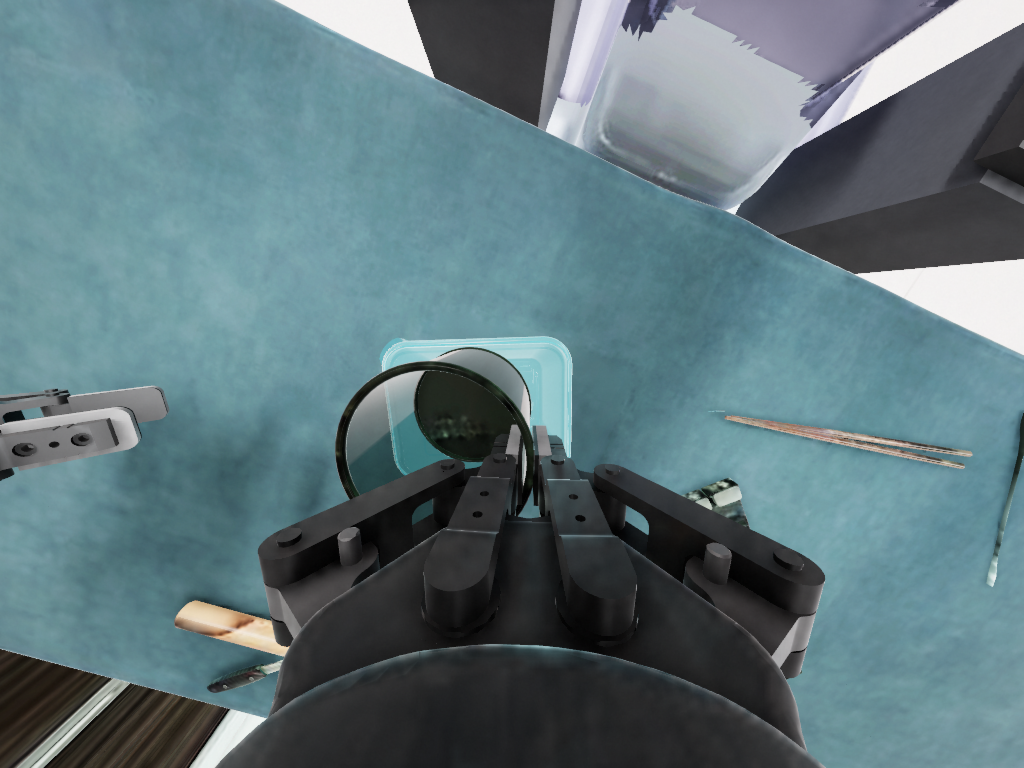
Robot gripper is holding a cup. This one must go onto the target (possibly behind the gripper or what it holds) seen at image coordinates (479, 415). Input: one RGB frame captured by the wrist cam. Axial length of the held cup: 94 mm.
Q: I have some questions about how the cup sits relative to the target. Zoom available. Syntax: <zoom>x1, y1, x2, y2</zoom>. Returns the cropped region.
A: <zoom>270, 270, 550, 550</zoom>
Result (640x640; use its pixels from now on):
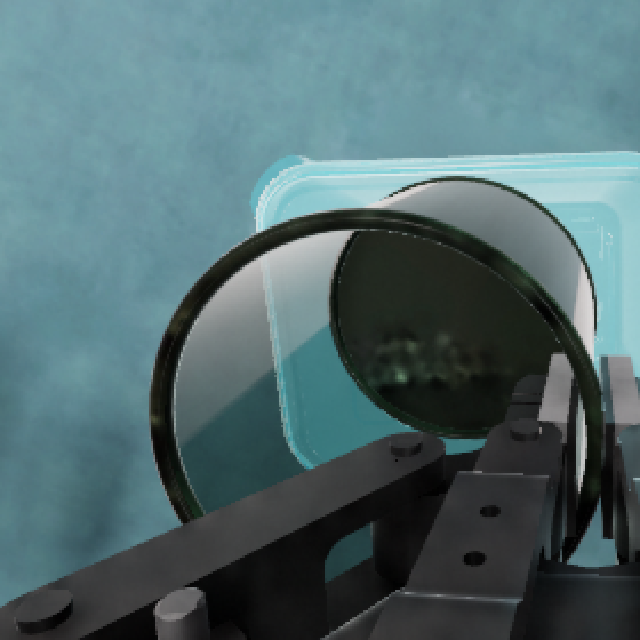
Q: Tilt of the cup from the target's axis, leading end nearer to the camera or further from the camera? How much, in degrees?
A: further, 1°
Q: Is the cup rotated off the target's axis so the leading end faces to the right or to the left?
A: right
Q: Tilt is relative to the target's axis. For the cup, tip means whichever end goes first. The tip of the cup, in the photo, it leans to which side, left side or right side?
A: right
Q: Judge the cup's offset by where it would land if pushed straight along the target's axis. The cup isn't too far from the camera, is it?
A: No, it isn't.
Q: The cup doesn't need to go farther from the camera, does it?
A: Yes, it does.
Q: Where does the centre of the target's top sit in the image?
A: (479, 332)
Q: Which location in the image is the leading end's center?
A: (462, 310)
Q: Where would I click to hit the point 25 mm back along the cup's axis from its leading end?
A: (446, 334)
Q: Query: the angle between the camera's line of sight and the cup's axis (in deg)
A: 19°
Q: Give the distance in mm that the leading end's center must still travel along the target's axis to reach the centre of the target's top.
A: 12 mm
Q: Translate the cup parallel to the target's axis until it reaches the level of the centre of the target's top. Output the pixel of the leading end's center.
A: (467, 299)
